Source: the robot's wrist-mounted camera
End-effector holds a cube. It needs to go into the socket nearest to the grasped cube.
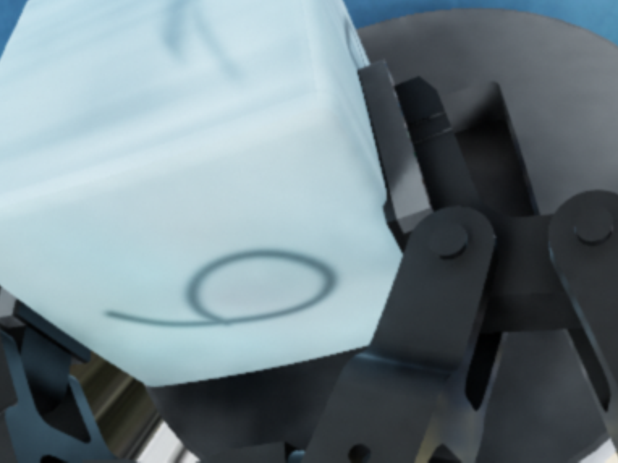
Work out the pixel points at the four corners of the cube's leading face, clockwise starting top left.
[166, 172], [382, 99], [446, 324], [150, 390]
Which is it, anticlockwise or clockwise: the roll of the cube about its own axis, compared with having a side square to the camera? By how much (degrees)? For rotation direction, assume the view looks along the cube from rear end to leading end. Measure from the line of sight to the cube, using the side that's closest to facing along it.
clockwise, 25°
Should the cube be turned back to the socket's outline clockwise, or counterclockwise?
clockwise
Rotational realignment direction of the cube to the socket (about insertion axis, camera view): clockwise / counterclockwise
clockwise
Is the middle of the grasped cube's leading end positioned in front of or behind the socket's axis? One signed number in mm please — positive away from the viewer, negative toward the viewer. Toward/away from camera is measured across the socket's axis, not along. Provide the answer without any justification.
-2
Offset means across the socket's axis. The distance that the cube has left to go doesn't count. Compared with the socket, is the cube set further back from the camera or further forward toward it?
Further forward
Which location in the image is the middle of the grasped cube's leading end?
[278, 238]
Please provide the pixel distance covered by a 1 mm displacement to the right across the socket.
3.7
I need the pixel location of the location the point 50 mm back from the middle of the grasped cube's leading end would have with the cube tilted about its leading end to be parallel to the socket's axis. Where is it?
[182, 104]
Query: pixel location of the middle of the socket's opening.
[396, 206]
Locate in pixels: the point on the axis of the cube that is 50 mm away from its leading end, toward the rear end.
[182, 106]
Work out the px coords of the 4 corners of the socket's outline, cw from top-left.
[277, 139], [497, 79], [560, 292], [264, 350]
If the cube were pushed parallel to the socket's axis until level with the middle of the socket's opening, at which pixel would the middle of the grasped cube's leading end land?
[300, 268]
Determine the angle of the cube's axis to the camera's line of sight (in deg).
39°
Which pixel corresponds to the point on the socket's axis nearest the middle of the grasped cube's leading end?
[381, 173]
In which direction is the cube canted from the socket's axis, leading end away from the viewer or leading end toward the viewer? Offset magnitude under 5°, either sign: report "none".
none
